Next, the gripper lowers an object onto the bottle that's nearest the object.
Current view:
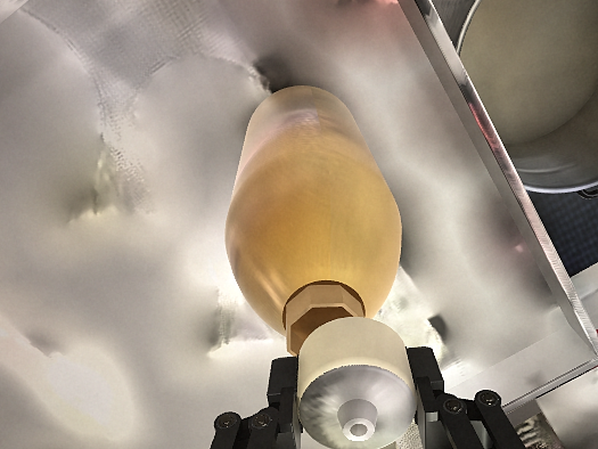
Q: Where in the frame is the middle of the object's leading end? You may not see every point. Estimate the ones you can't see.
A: [352, 360]
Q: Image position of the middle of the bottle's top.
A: [326, 336]
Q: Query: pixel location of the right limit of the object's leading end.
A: [407, 353]
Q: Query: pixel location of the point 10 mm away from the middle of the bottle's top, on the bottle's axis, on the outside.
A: [328, 353]
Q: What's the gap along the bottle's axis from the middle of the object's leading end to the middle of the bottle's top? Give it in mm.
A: 19 mm
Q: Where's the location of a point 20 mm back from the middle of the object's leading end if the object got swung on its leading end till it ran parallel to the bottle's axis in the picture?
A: [361, 402]
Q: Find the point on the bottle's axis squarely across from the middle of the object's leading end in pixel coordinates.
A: [331, 370]
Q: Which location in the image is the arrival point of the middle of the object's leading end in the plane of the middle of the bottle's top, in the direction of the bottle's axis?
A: [346, 327]
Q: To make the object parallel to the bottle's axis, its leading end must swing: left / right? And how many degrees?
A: 5° left
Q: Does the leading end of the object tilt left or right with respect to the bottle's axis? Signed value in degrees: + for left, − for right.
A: -5
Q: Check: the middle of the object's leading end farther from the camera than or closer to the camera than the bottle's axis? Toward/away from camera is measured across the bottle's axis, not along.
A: closer
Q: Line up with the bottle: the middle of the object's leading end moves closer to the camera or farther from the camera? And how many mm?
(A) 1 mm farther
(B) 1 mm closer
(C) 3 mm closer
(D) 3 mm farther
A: D
